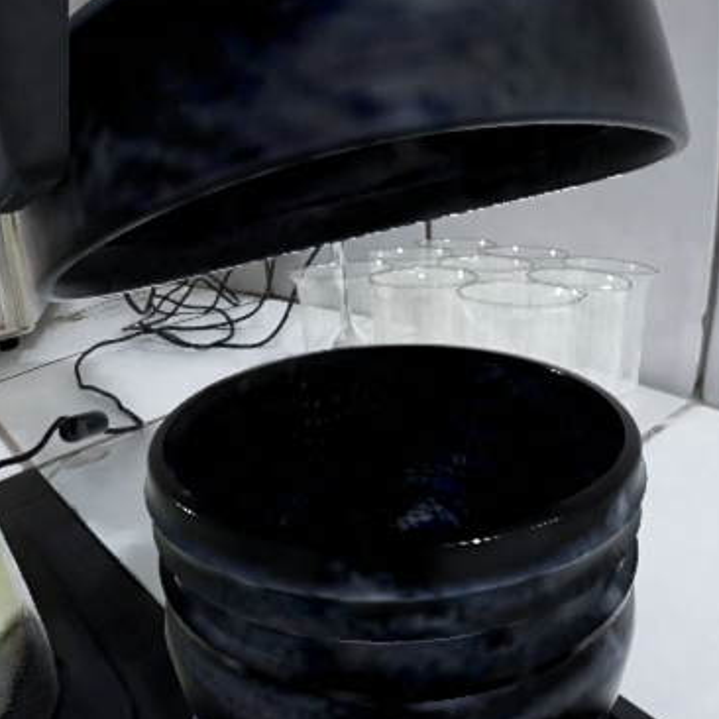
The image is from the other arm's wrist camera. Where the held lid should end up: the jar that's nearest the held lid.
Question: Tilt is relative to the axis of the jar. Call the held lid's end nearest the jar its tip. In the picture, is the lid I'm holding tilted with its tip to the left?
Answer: No
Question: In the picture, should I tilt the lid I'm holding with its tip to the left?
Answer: Yes
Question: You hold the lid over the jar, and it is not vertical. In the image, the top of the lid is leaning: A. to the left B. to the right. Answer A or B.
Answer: A
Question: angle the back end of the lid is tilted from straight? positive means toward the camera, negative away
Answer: -11°
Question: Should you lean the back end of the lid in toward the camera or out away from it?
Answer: toward
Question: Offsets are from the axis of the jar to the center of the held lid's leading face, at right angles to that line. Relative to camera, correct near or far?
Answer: Far
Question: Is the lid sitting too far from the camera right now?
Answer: No
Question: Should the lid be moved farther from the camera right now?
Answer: Yes
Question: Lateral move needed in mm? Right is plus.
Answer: 2.3 mm
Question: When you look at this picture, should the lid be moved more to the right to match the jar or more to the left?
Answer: right
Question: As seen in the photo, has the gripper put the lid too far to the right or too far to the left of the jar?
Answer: It has put it too far to the left.
